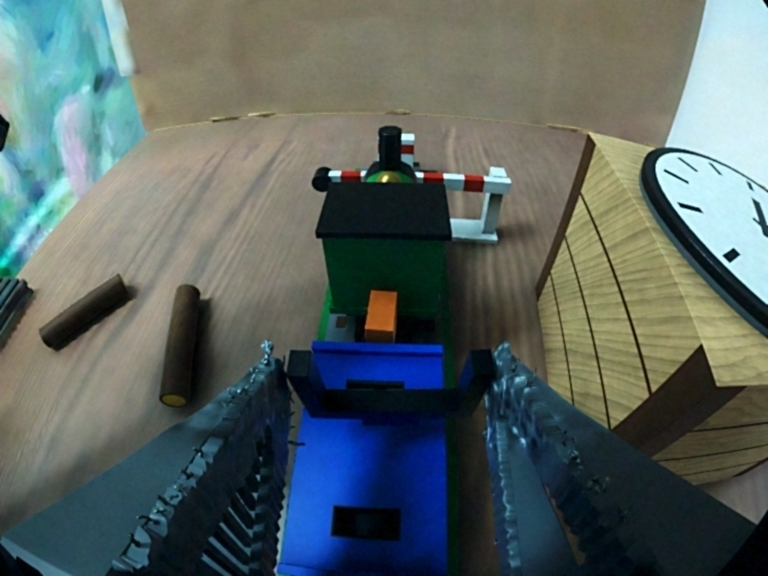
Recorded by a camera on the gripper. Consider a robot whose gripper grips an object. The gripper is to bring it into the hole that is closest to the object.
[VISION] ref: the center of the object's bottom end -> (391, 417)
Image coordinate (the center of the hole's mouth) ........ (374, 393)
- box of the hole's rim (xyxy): [346, 381, 401, 405]
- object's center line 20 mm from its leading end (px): (391, 396)
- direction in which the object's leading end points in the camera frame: [0.02, 0.62, 0.79]
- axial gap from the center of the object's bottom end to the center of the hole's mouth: 10.8 mm
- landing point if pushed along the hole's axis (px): (391, 427)
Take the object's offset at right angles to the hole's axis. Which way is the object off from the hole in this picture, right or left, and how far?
Right, 6.1 mm
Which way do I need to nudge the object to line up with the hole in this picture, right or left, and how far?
Left, 6.1 mm
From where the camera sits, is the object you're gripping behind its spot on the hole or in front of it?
In front
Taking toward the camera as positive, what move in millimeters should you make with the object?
-15.1 mm
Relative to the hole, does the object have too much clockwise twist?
No.
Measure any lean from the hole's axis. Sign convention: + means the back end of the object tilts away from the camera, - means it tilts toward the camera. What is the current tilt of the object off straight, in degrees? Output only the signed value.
-4
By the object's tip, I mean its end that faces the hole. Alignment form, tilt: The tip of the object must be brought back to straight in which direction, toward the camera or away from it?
The tip must be brought back 4° toward the camera.
